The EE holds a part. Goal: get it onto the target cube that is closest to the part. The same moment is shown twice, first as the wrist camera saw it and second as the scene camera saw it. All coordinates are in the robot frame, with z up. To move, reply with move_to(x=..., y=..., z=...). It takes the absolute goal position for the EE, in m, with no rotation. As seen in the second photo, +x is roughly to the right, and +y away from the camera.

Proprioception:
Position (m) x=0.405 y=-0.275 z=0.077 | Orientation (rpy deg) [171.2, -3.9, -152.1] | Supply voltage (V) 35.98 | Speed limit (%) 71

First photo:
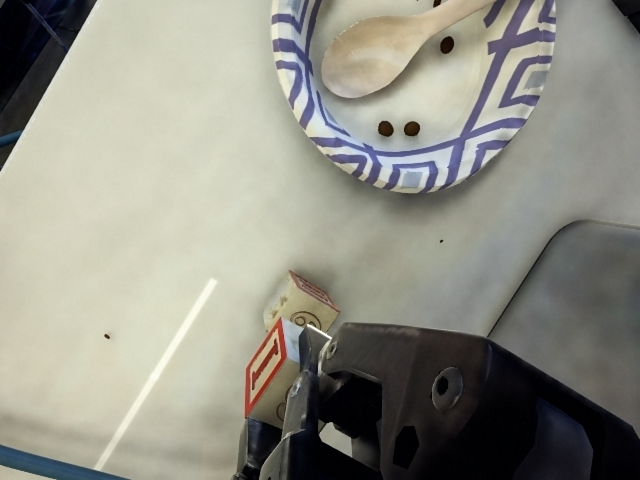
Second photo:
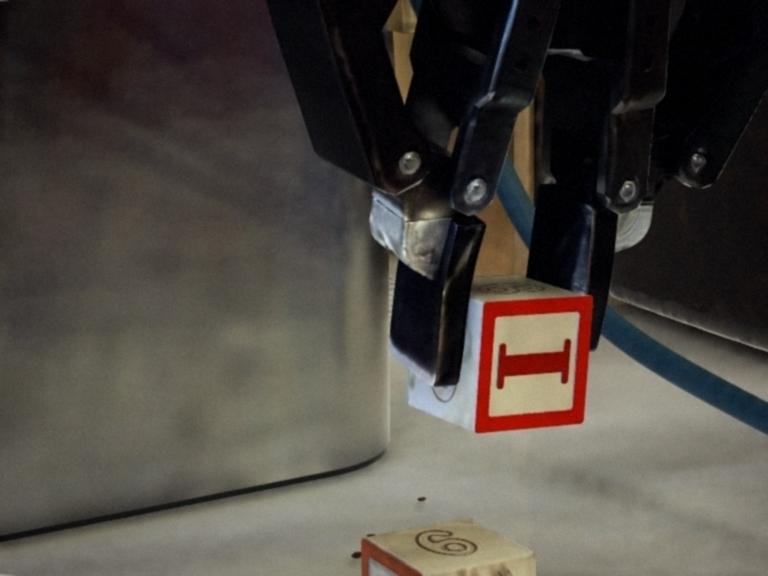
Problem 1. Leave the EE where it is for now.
move_to(x=0.405, y=-0.275, z=0.077)

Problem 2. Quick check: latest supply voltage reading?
35.98 V

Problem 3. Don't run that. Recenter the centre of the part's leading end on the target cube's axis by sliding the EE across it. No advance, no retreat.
move_to(x=0.395, y=-0.269, z=0.077)
